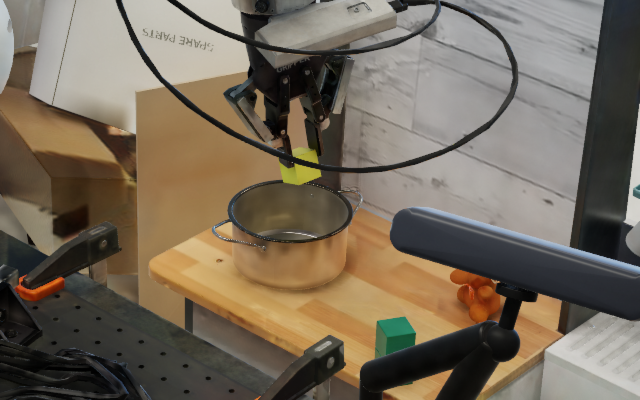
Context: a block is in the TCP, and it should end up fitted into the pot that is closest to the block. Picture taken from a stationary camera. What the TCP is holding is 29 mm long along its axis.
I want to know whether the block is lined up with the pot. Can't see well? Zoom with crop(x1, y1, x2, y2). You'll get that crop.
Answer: crop(180, 50, 420, 290)
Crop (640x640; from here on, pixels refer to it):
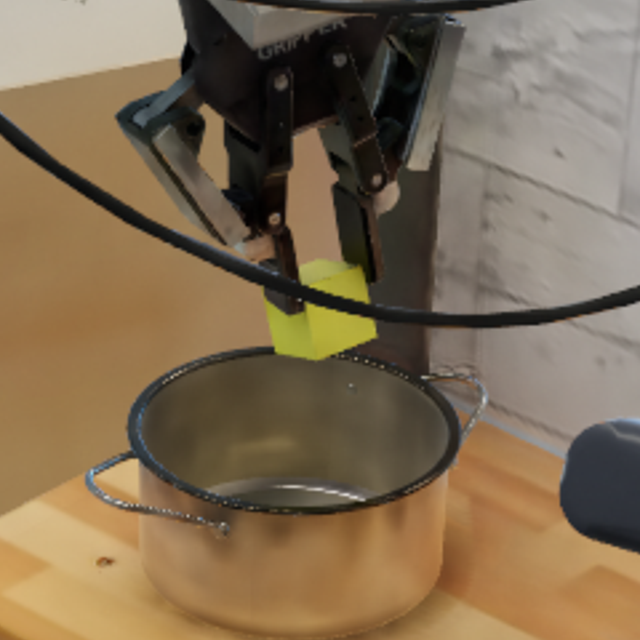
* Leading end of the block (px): (326, 345)
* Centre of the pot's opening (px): (294, 425)
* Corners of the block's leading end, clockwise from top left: (275, 353), (335, 329), (378, 337), (317, 361)
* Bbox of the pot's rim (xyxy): [139, 350, 449, 505]
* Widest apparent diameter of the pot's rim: 310 px
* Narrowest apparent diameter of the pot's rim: 155 px
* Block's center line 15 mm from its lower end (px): (318, 308)
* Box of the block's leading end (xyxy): [275, 329, 378, 361]
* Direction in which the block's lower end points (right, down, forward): [0.20, 0.94, 0.27]
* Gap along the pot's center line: 31 mm
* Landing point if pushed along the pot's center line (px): (324, 416)
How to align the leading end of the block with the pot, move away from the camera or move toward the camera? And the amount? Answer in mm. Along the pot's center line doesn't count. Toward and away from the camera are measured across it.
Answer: Toward, 8 mm
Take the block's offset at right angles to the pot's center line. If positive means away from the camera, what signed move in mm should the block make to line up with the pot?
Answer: -8 mm
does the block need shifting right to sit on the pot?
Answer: no
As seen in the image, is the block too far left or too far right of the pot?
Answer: Too far right
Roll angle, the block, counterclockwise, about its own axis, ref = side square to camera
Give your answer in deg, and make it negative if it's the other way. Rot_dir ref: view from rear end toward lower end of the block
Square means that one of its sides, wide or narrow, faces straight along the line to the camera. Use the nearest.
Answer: 32
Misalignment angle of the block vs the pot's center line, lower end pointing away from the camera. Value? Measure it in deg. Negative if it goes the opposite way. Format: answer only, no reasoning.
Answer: -14
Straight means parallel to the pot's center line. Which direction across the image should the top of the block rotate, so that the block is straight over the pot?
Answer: Right
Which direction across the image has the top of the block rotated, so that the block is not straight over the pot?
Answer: Left
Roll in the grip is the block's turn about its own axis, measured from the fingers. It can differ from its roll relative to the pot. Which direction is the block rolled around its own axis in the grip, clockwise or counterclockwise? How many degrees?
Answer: Counterclockwise, 8 deg
